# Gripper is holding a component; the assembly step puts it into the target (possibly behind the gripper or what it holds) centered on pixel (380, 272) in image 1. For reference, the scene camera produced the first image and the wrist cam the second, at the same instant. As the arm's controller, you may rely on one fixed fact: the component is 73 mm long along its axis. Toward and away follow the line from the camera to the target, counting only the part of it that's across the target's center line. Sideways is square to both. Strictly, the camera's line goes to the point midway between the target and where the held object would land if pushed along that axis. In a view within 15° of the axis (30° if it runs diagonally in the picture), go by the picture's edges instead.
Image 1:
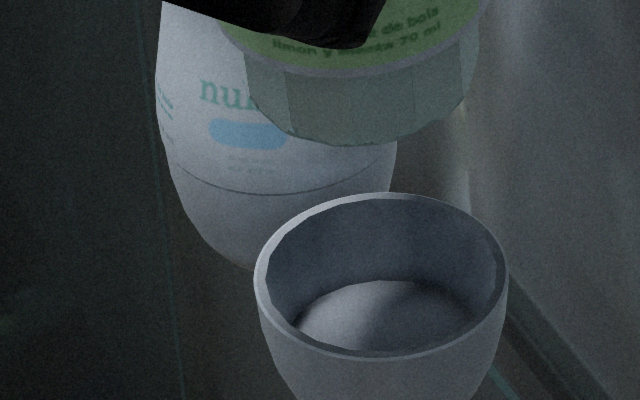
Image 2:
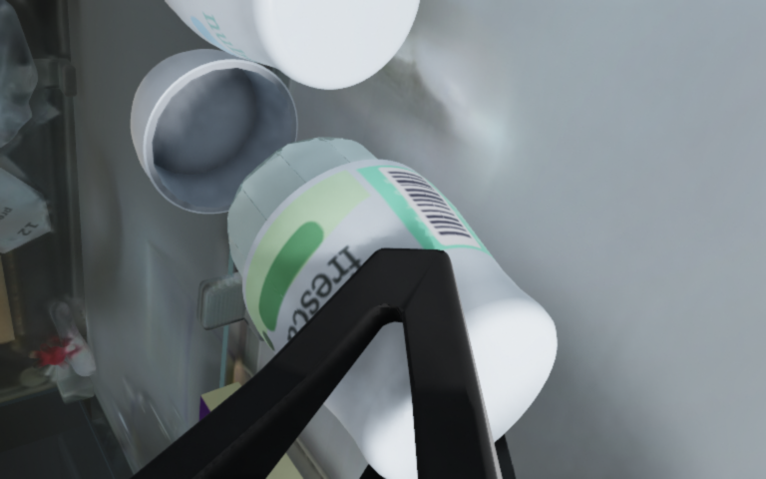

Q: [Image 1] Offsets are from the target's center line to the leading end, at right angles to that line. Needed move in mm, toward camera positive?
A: 1.2 mm
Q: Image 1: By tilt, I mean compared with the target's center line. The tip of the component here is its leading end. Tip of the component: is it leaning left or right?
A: Right.
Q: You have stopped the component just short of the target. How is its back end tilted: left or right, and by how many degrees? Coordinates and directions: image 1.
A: Left, 2°
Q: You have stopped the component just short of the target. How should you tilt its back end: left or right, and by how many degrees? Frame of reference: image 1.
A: Right, 2°
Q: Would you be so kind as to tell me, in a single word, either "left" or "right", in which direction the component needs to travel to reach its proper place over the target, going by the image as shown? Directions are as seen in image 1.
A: right
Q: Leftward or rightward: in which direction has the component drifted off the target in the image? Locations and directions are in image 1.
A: Leftward
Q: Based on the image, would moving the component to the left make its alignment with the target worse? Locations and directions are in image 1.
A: Yes
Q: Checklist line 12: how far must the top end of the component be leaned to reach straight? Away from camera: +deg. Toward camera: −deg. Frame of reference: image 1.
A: 4°
